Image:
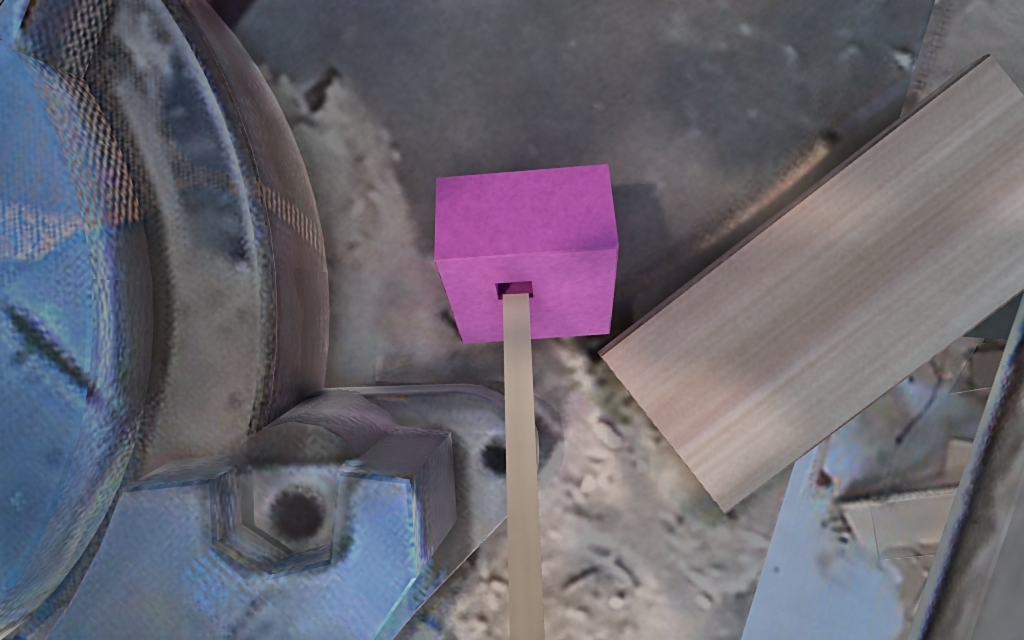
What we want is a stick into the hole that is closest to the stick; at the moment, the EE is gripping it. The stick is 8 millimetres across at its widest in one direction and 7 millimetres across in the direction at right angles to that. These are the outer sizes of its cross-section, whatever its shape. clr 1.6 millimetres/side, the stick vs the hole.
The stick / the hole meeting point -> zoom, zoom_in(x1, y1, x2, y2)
zoom_in(450, 250, 590, 390)
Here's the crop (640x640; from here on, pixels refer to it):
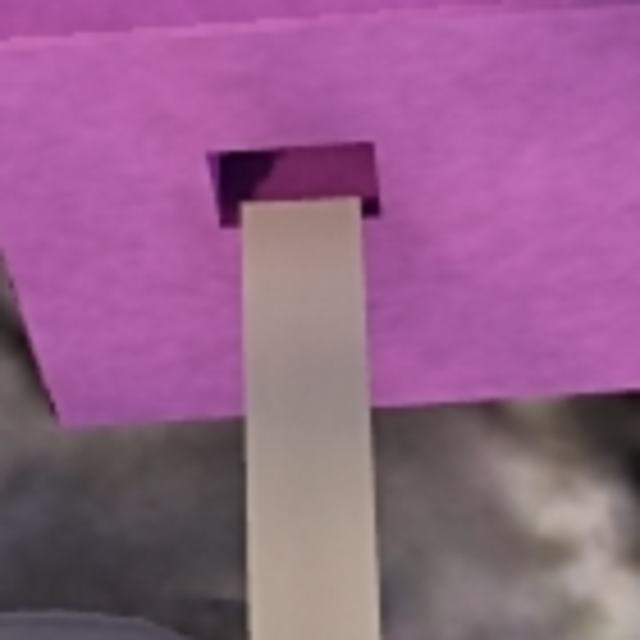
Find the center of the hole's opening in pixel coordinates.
[295, 185]
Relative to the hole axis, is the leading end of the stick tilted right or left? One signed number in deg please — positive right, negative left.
0
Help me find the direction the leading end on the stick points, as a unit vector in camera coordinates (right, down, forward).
[-0.02, -0.84, 0.54]
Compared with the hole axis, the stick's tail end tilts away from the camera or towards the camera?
towards
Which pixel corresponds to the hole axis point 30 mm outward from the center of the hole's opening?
[312, 594]
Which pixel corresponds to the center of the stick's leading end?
[302, 229]
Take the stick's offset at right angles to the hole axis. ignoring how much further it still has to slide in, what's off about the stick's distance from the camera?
it's too far
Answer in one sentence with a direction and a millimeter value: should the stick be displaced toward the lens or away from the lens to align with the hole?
It should be displaced 1.8 mm toward the lens.
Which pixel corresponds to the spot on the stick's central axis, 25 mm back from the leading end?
[313, 553]
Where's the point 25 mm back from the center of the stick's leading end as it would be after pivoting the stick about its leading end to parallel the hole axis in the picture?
[317, 568]
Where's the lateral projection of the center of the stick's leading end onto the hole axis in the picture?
[296, 216]
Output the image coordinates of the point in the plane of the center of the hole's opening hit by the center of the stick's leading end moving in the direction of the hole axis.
[301, 198]
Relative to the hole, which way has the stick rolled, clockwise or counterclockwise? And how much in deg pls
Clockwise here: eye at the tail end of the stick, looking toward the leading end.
clockwise, 2 degrees
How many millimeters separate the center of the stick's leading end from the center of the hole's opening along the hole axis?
2.4 mm
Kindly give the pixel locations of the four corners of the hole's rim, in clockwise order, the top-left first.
[205, 153], [373, 141], [381, 216], [221, 228]
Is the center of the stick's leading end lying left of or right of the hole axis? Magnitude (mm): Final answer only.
right, 0.4 mm
